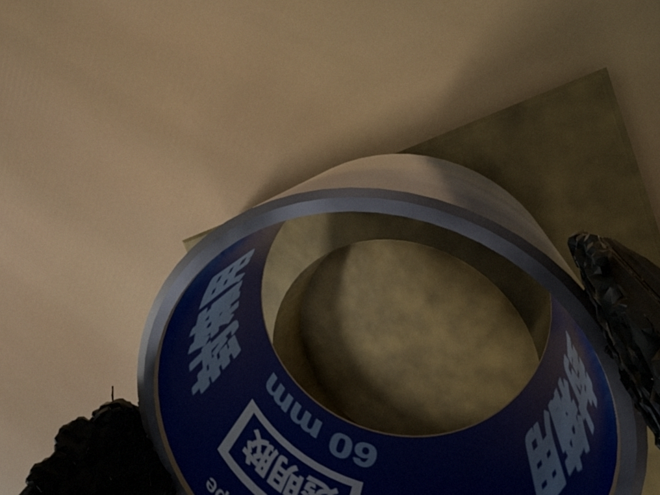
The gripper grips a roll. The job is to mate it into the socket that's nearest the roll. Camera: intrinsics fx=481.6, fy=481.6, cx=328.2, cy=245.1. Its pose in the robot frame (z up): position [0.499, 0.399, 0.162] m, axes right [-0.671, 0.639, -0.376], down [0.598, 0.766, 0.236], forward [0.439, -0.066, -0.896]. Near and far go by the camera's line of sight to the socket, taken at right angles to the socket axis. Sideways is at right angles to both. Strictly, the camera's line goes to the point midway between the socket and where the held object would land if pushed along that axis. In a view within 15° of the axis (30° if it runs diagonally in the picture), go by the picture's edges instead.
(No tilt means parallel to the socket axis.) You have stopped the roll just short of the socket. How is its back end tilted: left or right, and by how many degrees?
Right, 8°
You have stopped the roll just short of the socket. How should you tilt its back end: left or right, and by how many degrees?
Left, 8°
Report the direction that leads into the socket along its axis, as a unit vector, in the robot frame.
[0.00, 0.00, -1.00]
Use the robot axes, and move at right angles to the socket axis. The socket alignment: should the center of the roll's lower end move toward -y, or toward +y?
+y
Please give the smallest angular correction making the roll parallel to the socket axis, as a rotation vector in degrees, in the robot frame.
[6, 5, 0]
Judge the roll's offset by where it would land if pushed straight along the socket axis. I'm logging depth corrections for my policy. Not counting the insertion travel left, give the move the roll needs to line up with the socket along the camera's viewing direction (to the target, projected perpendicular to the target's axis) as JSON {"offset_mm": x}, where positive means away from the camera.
{"offset_mm": 25}
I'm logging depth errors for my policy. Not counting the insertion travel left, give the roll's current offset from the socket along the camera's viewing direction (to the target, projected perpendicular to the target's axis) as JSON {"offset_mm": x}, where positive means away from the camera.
{"offset_mm": -25}
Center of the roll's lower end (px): (396, 311)
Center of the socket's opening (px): (393, 372)
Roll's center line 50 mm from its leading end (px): (363, 427)
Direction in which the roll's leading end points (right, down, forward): [0.24, -0.27, 0.93]
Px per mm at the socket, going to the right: 3.3
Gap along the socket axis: 0.014 m
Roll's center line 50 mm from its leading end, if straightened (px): (324, 414)
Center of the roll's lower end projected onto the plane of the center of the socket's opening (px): (407, 294)
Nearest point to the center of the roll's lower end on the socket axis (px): (380, 395)
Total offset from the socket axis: 0.026 m
